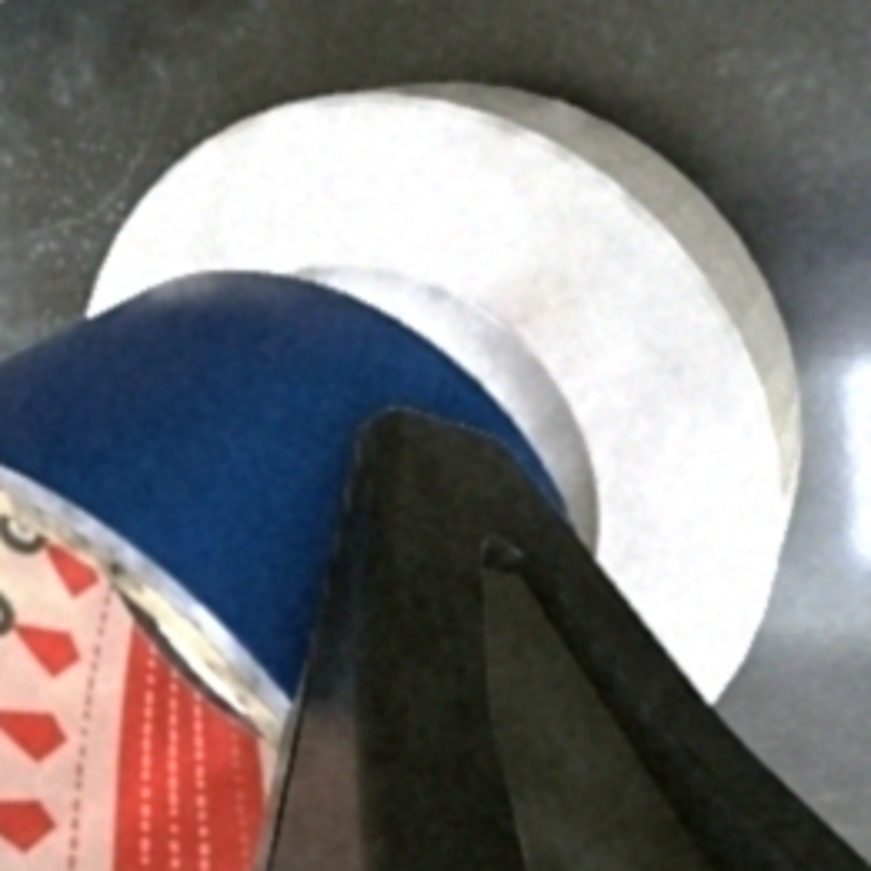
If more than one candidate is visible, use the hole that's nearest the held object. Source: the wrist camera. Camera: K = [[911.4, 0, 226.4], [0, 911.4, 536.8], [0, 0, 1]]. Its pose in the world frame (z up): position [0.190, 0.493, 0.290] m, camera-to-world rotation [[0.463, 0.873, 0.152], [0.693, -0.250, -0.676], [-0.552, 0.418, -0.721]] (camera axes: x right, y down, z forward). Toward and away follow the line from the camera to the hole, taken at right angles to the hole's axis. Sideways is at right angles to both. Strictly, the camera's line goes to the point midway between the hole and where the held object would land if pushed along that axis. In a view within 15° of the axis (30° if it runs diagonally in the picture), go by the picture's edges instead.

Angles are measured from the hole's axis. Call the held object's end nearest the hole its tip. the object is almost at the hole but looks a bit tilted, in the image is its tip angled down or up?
its tip is angled up.
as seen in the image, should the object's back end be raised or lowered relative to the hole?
it should be raised.
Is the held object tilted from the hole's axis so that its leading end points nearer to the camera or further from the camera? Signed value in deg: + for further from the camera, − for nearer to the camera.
-4.1
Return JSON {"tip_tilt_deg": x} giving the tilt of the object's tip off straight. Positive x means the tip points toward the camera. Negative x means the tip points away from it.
{"tip_tilt_deg": 4.1}
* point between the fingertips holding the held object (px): (228, 612)
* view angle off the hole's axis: 36.2°
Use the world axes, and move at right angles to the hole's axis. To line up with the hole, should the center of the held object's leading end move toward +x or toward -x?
+x
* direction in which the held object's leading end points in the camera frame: [0.56, -0.49, 0.67]
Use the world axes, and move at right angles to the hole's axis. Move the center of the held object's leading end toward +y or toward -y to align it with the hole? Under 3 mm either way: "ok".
-y
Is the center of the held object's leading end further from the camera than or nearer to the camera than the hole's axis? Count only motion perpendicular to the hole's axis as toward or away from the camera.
nearer
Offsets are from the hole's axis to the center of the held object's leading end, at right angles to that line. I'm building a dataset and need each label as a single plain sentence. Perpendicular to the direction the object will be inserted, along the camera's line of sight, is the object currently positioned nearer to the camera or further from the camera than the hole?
It is positioned nearer to the camera.
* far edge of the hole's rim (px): (233, 605)
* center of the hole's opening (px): (355, 500)
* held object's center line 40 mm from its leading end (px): (97, 753)
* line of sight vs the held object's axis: 46.5°
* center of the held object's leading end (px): (284, 567)
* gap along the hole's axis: 40.2 mm
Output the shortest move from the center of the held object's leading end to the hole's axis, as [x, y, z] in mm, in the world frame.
[3.3, -12.2, 0.0]
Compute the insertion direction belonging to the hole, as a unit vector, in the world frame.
[0.00, 0.00, -1.00]
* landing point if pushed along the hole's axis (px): (402, 463)
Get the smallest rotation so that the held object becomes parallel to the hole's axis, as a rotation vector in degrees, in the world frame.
[-3, -4, 0]
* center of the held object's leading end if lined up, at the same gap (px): (233, 604)
